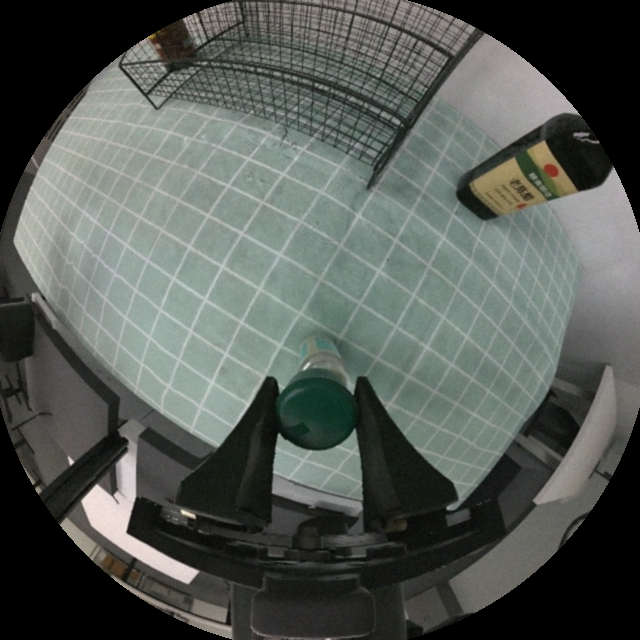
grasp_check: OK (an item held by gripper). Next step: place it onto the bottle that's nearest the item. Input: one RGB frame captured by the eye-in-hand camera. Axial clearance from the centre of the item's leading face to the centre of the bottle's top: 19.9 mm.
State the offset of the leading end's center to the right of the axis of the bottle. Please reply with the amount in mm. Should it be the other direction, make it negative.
-6.5

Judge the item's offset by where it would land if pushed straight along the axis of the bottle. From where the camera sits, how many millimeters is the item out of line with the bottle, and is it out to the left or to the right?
6.5 mm, to the left

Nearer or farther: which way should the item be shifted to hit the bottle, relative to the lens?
Farther

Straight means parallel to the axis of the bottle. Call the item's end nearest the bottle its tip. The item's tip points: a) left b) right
b

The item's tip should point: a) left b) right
a
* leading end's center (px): [316, 397]
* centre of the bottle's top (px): [327, 391]
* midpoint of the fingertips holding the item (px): [317, 388]
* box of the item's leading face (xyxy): [284, 367, 348, 424]
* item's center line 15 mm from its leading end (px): [315, 411]
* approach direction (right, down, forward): [-0.06, -0.12, 0.99]
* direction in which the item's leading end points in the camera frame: [0.02, -0.09, 1.00]
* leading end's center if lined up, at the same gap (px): [330, 406]
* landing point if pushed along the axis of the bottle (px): [315, 383]
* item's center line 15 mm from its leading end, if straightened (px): [318, 411]
